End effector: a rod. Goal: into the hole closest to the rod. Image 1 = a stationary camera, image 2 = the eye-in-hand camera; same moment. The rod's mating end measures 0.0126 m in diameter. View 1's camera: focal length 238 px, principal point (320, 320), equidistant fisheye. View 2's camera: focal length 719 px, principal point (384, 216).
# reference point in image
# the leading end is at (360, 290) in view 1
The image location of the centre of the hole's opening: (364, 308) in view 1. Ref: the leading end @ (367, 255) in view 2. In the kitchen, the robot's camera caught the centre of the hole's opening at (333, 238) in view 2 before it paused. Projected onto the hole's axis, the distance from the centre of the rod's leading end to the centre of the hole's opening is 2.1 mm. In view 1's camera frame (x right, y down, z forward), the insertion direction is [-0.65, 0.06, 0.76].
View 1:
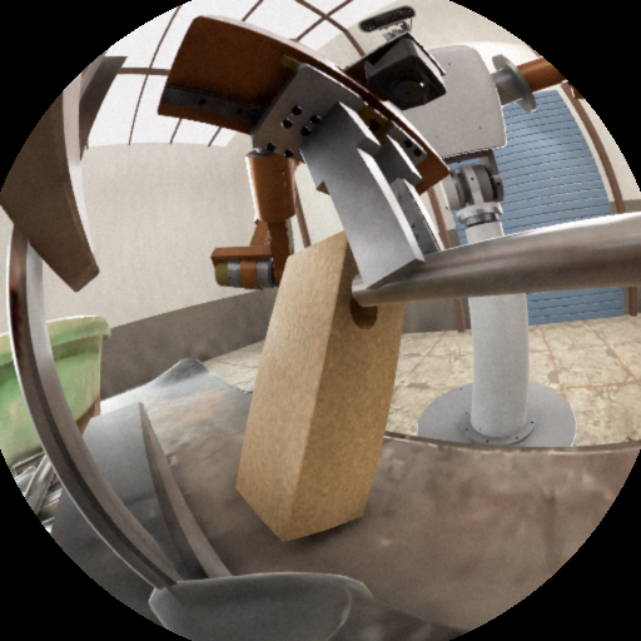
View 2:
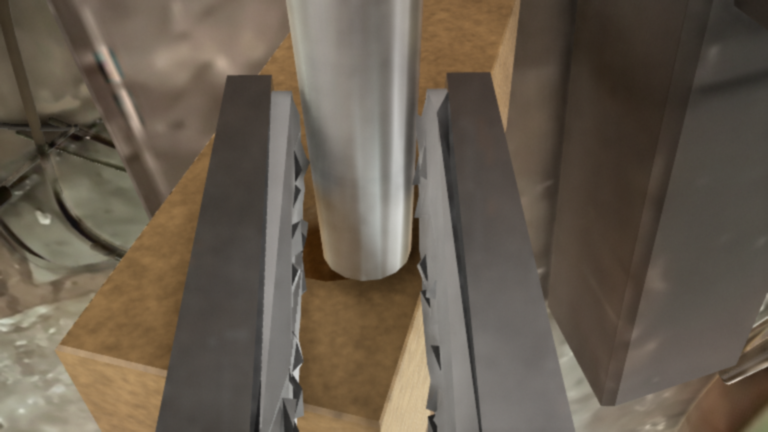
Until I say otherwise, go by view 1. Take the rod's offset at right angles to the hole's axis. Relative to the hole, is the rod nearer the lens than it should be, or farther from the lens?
Nearer
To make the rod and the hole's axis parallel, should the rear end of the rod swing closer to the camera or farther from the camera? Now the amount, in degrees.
farther, 0.6 degrees
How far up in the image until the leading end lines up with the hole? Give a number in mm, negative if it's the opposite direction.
-6.1
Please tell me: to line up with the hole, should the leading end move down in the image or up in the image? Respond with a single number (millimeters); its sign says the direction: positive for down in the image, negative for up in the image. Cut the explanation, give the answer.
6.1
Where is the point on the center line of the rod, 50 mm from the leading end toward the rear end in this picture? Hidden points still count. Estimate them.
(521, 263)
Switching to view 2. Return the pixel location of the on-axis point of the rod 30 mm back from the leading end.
(356, 48)
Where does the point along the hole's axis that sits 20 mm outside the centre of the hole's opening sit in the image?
(320, 118)
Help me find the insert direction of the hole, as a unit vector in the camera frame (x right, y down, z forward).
[0.03, 0.72, 0.69]
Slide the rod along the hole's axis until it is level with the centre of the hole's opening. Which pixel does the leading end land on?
(368, 266)
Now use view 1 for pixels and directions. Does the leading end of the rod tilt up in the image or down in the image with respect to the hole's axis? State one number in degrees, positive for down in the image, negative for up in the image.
0.0
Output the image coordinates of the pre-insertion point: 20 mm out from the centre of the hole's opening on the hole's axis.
(416, 301)
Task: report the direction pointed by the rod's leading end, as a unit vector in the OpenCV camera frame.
[-0.64, 0.06, 0.77]
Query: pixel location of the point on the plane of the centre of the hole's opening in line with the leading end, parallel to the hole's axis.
(355, 291)
